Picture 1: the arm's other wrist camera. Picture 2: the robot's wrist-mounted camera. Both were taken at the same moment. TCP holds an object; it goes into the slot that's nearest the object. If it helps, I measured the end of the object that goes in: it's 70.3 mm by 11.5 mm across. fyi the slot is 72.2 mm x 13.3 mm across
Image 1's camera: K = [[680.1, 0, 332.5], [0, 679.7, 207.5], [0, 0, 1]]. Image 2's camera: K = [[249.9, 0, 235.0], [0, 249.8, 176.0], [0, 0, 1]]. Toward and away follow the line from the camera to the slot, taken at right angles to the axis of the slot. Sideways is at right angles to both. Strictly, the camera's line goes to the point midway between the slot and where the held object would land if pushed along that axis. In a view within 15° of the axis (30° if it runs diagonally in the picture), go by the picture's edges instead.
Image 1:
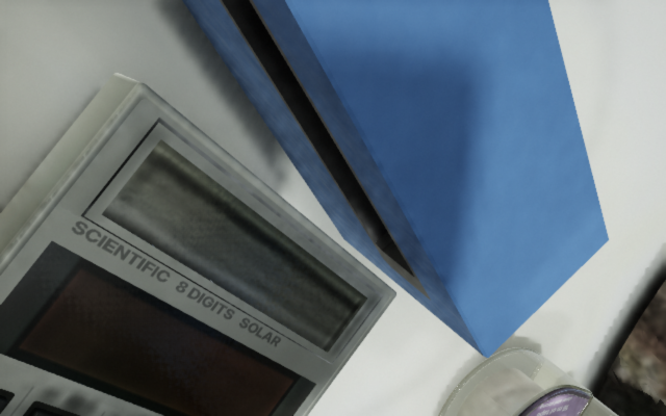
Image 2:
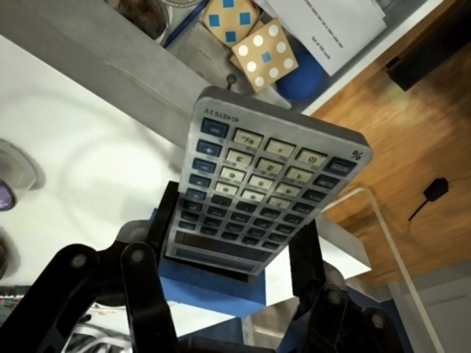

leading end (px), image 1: [280, 198]
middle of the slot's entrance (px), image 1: [323, 144]
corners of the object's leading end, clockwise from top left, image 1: [113, 63], [143, 81], [398, 293], [364, 269]
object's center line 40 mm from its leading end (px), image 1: [135, 388]
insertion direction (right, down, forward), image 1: [0.74, -0.65, 0.16]
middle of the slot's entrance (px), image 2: [208, 263]
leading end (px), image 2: [213, 259]
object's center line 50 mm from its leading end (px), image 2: [231, 226]
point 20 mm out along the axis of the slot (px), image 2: [219, 252]
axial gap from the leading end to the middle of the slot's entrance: 12.2 mm
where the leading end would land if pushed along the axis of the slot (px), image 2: [207, 265]
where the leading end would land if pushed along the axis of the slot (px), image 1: [333, 153]
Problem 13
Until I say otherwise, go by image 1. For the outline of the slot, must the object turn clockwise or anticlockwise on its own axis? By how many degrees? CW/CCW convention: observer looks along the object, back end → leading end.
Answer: anticlockwise, 1°
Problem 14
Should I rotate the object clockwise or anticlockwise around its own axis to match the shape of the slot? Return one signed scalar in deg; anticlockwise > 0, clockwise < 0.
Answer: 1
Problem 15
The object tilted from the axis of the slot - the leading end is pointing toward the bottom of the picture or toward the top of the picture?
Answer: up
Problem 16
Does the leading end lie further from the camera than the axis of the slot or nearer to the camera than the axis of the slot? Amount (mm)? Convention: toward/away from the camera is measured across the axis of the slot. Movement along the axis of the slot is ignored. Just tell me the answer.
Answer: nearer, 1.4 mm
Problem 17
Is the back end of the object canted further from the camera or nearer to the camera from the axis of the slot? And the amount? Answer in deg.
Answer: further, 4°
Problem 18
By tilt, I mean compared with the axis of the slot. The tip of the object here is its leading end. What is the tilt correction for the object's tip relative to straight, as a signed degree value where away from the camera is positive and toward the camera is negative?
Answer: +4°
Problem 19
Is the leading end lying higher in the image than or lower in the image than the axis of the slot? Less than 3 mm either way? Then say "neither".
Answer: neither
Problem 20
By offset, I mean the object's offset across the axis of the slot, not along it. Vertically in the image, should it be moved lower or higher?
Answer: Higher
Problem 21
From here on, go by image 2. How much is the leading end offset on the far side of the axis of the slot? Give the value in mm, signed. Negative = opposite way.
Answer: -2.6
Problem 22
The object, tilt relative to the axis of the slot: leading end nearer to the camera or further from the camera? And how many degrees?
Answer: further, 10°
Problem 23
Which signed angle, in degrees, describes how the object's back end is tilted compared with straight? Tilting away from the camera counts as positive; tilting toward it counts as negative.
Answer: -10°
